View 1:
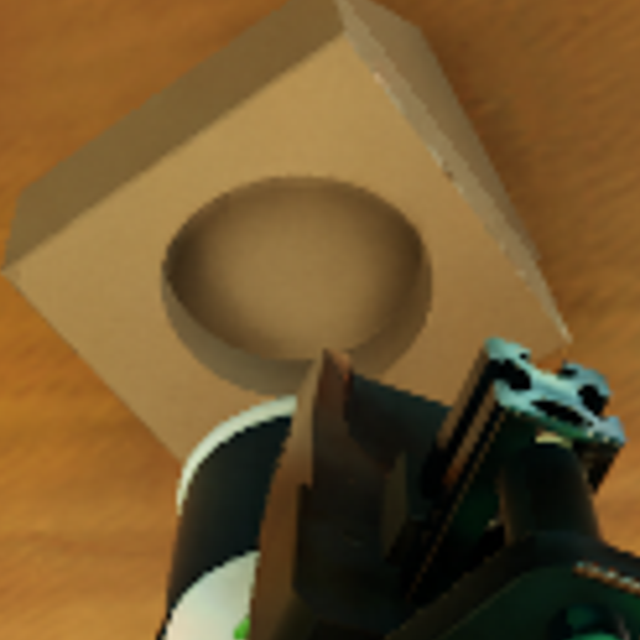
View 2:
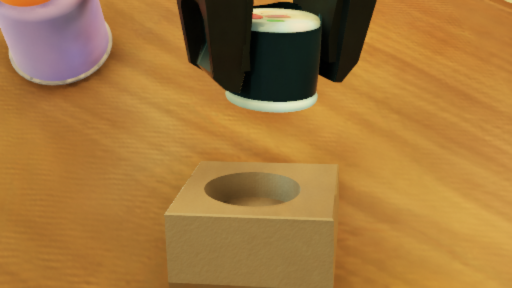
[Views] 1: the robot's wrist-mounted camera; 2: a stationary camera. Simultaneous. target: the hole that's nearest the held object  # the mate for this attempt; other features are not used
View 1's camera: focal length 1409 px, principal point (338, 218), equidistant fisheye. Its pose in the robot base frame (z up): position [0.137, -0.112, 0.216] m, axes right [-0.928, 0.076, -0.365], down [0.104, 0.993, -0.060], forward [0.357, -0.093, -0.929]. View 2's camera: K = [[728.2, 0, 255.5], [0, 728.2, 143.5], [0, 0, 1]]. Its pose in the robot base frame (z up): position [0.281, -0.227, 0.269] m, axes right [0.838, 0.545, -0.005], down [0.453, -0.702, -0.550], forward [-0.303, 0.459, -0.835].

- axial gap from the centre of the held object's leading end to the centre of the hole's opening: 29.8 mm
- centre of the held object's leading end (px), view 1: (325, 500)
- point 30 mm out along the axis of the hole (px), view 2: (250, 105)
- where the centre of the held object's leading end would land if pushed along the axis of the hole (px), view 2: (272, 179)
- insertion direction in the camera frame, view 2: [0.02, 0.96, 0.28]
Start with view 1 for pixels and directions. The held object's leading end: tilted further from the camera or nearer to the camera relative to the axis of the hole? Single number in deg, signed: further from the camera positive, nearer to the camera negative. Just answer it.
1.5
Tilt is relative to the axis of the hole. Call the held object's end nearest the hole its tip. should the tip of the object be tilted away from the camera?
no
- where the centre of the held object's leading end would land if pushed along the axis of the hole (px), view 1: (305, 365)
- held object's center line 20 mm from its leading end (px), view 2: (272, 43)
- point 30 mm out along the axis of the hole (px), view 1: (317, 420)
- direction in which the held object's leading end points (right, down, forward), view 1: [-0.04, -0.43, 0.90]
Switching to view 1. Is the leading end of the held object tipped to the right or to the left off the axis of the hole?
right
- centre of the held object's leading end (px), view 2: (271, 99)
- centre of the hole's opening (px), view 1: (297, 290)
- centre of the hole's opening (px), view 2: (252, 188)
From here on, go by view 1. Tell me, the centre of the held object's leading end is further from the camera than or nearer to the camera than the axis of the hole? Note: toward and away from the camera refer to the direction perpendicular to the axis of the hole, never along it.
further
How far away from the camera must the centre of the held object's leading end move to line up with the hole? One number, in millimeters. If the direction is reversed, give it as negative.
-11.8
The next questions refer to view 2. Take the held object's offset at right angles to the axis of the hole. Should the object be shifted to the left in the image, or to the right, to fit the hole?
It should be shifted to the left.
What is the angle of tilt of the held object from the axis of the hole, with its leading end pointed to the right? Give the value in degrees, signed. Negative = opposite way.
-1.9
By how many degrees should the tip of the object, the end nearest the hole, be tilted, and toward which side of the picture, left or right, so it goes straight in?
1.9° to the right
